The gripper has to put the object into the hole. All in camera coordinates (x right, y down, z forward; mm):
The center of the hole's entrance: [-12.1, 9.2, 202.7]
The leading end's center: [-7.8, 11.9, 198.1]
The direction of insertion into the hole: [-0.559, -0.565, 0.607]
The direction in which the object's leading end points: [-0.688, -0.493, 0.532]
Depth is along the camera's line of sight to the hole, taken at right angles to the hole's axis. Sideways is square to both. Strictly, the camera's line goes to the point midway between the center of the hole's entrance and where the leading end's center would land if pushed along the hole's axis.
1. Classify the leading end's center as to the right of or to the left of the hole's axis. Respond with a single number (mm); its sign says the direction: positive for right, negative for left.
+1
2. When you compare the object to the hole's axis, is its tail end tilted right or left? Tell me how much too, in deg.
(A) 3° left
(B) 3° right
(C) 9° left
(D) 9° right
D
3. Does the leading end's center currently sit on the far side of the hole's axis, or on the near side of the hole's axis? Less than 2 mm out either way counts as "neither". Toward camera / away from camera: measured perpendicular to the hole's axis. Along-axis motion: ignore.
neither
